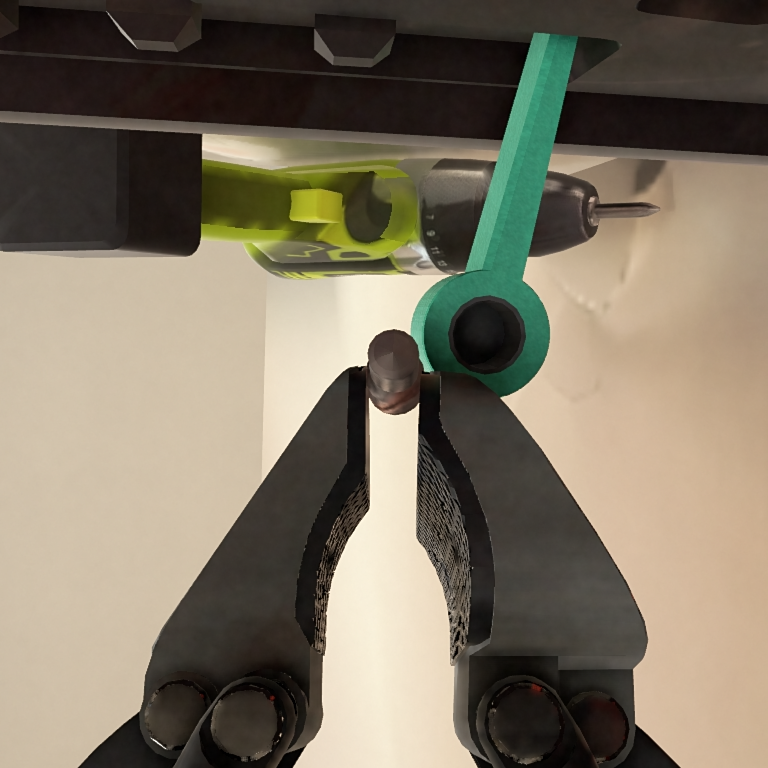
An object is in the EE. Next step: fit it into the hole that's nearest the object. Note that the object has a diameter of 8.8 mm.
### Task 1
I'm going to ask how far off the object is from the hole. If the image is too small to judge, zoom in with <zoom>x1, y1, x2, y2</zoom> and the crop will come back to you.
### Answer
<zoom>210, 160, 600, 550</zoom>
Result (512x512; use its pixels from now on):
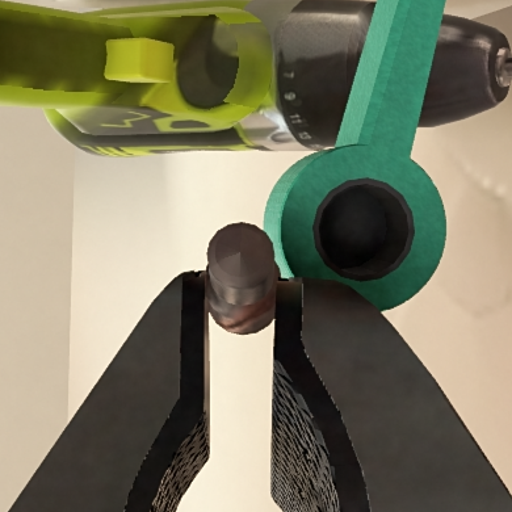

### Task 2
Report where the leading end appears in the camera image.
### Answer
(243, 300)

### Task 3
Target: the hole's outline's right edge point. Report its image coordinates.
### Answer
(409, 229)

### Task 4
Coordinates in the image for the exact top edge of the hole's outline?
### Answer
(364, 183)

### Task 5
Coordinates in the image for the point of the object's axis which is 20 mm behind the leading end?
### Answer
(240, 253)

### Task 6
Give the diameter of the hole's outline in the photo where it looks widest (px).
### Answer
92 px

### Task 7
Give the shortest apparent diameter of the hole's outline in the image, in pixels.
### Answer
88 px

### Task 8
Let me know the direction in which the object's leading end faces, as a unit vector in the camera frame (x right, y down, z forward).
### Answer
[0.03, 0.25, 0.97]

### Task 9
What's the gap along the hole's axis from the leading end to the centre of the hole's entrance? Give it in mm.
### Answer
Hard to tell when looking along the axis: about 0 to 13 mm. A look from the side would settle it.

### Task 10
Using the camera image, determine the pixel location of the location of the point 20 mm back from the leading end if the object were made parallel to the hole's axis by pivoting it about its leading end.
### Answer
(263, 318)

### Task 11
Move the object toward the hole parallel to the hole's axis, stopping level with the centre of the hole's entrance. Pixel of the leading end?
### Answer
(242, 299)

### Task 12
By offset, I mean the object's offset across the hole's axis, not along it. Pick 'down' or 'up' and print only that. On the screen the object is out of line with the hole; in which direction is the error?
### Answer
down

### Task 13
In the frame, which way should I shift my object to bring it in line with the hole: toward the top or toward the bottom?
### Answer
top

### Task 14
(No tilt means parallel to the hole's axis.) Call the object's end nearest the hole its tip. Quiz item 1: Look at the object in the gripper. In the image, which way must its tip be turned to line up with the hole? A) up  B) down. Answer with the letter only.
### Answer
A

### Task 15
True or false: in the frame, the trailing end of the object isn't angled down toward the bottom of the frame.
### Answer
True

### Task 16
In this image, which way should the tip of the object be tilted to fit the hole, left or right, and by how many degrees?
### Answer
Left, 7 degrees

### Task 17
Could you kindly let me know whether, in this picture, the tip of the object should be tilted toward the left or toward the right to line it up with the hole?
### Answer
The tip should be tilted toward the left.
